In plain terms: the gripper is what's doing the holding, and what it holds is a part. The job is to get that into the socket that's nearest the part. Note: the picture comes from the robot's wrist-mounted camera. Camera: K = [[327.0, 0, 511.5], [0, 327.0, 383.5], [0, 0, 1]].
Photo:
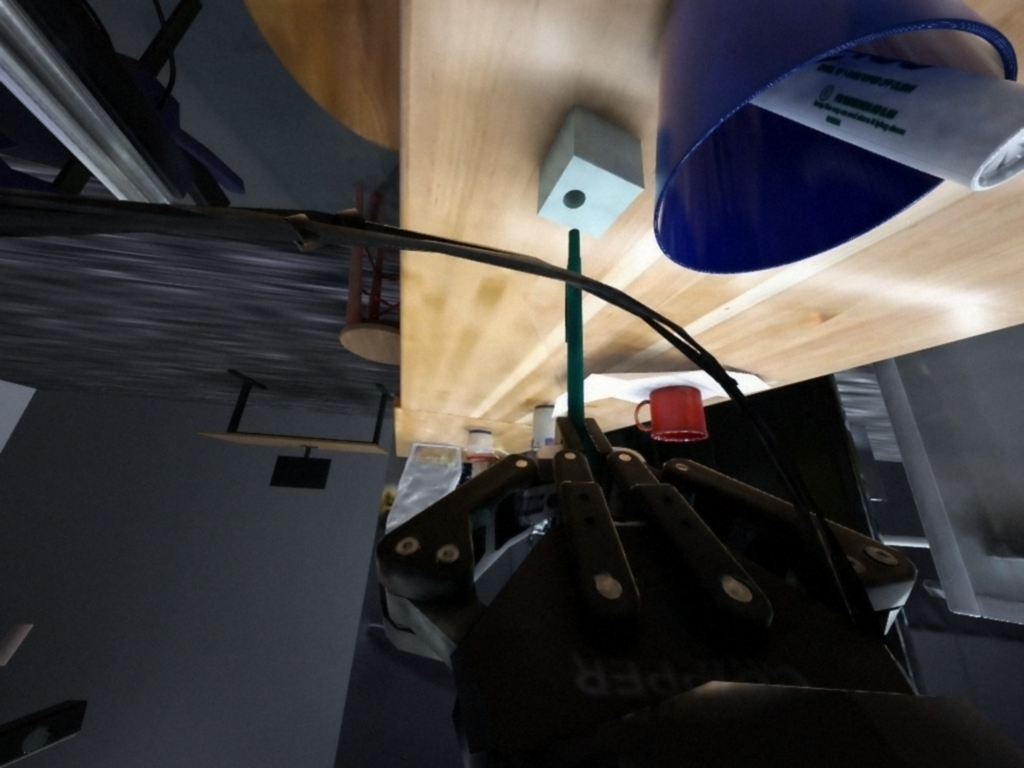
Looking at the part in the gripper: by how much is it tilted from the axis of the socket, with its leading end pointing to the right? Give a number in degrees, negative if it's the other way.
-1
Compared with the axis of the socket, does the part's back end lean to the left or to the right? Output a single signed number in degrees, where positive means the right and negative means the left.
1
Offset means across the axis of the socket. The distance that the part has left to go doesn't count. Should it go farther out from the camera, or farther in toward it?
Farther in toward the camera, 1.7 mm.
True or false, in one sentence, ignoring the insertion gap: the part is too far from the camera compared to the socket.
True, it is too far from the camera.
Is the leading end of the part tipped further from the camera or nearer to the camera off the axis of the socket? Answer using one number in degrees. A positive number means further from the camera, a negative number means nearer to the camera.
-10
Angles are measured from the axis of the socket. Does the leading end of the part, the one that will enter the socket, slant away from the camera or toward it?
toward
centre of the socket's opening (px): (574, 199)
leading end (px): (574, 231)
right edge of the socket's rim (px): (585, 198)
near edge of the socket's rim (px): (574, 189)
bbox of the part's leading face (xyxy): [568, 227, 579, 234]
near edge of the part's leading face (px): (574, 227)
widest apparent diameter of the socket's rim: 23 px
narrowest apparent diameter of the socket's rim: 19 px
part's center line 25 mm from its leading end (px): (574, 274)
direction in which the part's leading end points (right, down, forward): [0.02, -0.99, 0.16]
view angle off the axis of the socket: 42 degrees
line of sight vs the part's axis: 56 degrees
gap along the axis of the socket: 20.5 mm
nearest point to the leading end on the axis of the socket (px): (574, 228)
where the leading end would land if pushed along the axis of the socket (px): (574, 202)
